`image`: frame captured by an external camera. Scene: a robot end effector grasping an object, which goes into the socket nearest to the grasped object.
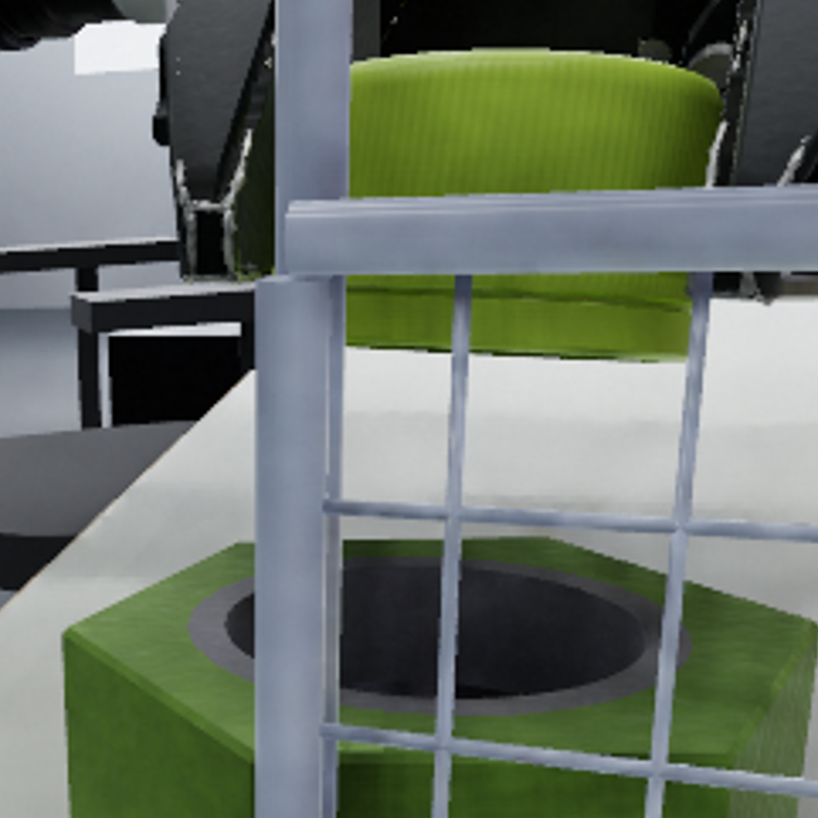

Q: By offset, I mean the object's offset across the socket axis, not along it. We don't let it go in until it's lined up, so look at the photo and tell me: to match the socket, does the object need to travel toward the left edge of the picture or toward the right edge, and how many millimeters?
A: Toward the left edge, 2 mm

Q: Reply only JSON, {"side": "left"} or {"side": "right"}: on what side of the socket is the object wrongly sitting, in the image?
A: {"side": "right"}

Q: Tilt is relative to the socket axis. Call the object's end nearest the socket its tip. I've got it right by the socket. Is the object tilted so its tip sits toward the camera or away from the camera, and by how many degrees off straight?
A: Tip toward the camera, 9°

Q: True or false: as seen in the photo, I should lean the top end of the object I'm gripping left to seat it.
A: True
